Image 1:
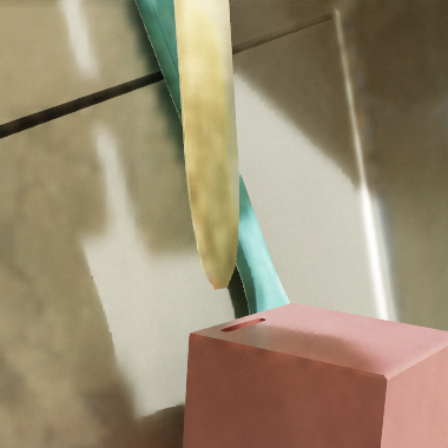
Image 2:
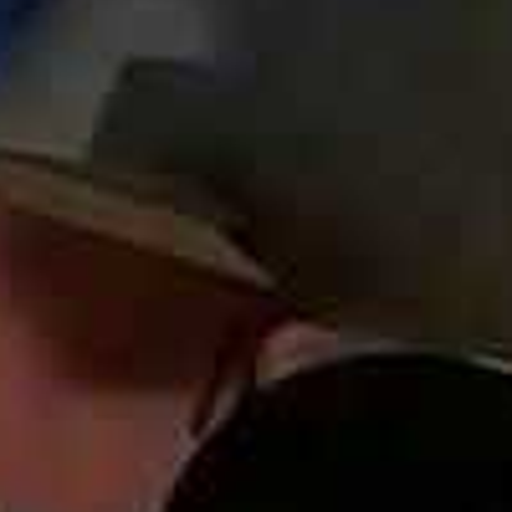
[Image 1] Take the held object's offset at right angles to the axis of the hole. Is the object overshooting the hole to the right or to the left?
left

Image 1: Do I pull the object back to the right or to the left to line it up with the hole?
right

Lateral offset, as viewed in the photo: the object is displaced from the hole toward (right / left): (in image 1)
Left

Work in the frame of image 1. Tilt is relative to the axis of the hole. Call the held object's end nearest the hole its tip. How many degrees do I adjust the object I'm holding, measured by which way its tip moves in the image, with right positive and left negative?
-7°

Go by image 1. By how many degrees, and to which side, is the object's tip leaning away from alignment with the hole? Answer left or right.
7 degrees, right

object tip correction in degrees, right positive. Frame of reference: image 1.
-7

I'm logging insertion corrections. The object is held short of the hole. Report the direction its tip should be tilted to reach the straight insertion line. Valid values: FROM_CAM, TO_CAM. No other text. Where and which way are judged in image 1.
FROM_CAM

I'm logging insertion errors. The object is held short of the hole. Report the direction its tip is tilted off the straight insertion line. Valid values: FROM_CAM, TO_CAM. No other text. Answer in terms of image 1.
TO_CAM

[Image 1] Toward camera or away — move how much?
5.6 mm away from the camera.
